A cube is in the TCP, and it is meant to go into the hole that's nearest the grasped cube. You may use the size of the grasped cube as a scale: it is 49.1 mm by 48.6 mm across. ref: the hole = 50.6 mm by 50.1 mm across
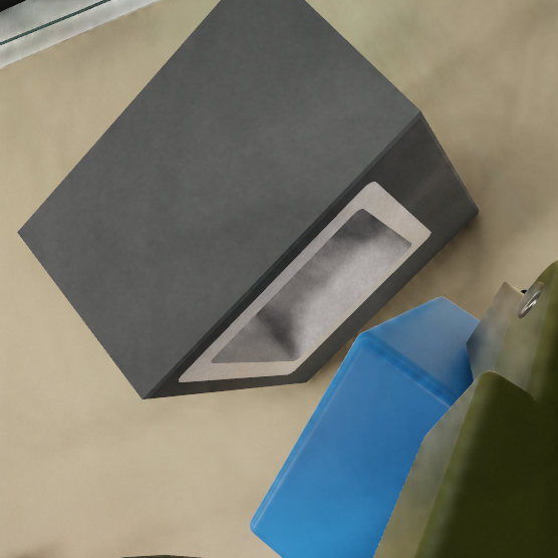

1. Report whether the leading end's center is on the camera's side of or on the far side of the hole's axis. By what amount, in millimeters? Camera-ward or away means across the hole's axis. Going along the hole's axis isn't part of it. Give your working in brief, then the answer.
Leading end at [351, 398], hole at [323, 296]
Gap along the axis ≈ 28.9 mm
Pushed straight in, it lands at [270, 304]
Its miss has a component of 28.2 px towards the camera
Scale that way ≈ 1.36 px/mm
Offset = 28.2 / 1.36 = 20.7 mm
Final answer: Camera's side, 20.7 mm
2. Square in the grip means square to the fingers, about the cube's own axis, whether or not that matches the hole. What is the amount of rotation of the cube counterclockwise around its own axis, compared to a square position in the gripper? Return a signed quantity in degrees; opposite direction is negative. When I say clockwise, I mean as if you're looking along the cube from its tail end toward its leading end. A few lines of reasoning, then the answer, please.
Across its leading end, its midline runs from [303, 480] to [406, 307]
Square in the fingers, that would run from [294, 486] to [412, 305]
So it's rolled about 11° counterclockwise
Final answer: 11
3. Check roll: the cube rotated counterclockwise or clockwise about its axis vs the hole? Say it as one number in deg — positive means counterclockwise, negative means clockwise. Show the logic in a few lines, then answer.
Across its leading end, its midline runs from [303, 480] to [406, 307]
Matched to the hole, that would run from [291, 488] to [413, 306]
So it's rolled about 14° counterclockwise
Final answer: 14
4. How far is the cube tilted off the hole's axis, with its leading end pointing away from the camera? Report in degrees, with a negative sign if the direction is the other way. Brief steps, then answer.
If it were straight, the cube would be seen about 80° from end-on
It's seen about 79° from end-on
Its tail end leans 80 - 79 = 1° towards the camera, so its leading end points away from the camera
Final answer: 1
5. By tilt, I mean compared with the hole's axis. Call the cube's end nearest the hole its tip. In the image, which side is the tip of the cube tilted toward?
Left
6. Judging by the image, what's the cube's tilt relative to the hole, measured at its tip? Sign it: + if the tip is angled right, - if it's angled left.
-12°
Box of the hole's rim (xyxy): [207, 206, 413, 363]
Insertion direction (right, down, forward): [-0.66, -0.71, 0.25]
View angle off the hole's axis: 72°
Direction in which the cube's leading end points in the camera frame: [-0.80, -0.56, 0.24]
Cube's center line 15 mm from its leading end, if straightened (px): [397, 451]
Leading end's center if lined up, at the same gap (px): [395, 378]
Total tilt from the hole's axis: 12°
